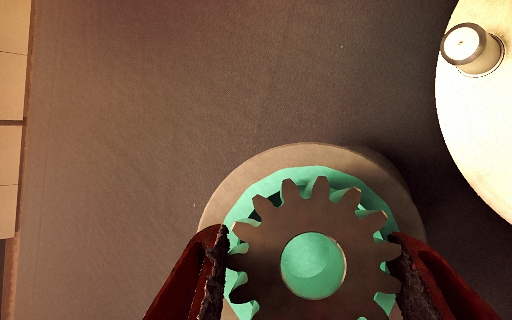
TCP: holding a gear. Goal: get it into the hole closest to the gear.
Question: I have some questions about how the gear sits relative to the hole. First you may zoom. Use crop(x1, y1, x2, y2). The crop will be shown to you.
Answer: crop(200, 40, 480, 320)
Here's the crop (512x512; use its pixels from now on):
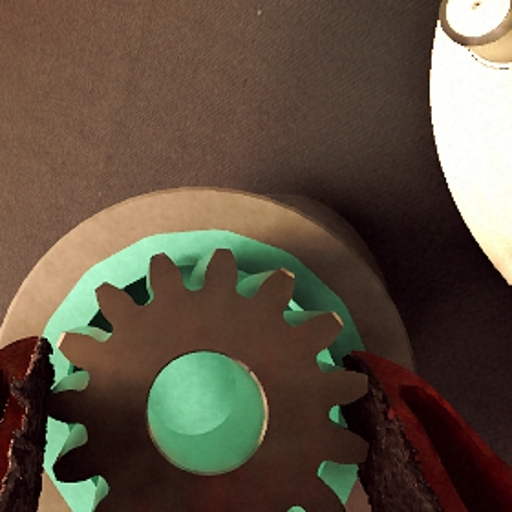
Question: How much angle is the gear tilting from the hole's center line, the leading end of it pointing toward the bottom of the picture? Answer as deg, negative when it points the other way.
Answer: 6
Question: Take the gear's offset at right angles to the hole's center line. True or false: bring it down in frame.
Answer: True
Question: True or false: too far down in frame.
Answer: False
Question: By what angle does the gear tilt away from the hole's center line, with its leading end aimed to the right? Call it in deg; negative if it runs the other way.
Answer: 0
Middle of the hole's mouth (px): [200, 400]
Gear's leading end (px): [190, 387]
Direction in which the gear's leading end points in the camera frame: [0.05, 0.13, 0.99]
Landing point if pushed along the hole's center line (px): [187, 378]
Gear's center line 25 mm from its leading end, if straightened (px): [204, 431]
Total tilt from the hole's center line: 6°
